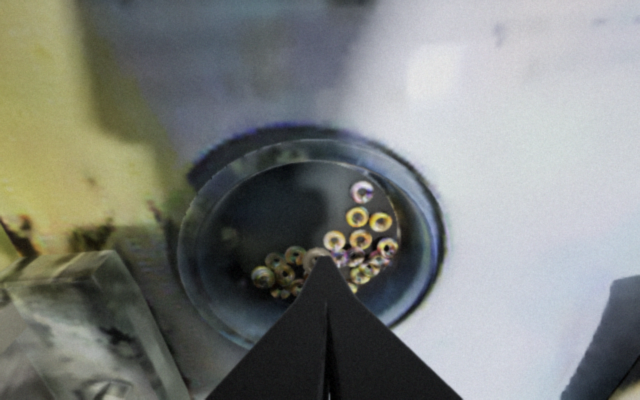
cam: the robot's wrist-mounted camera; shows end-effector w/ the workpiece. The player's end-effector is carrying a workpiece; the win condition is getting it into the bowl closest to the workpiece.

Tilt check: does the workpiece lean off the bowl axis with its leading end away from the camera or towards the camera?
away

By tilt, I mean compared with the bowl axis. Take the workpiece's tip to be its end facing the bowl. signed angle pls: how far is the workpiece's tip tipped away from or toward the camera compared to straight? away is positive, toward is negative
+8°

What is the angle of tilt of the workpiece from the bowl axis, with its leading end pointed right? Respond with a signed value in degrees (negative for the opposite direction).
1

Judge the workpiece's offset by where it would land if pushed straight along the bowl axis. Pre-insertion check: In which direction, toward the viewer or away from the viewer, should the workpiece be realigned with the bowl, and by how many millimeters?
Away from the viewer, 18.4 mm

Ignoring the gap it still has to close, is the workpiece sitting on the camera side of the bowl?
Yes

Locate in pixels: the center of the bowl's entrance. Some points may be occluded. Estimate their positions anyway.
[315, 272]

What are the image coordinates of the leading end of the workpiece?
[317, 259]

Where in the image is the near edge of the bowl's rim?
[311, 159]

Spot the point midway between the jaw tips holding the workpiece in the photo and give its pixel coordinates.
[325, 268]

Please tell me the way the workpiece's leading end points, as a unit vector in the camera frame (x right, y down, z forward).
[-0.02, -0.32, 0.95]

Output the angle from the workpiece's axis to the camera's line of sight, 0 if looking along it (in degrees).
29

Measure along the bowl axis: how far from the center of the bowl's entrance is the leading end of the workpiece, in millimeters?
15.1 mm

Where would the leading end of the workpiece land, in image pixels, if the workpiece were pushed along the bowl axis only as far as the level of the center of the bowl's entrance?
[316, 237]

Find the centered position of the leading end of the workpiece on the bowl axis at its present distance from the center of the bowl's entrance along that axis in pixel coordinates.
[316, 297]
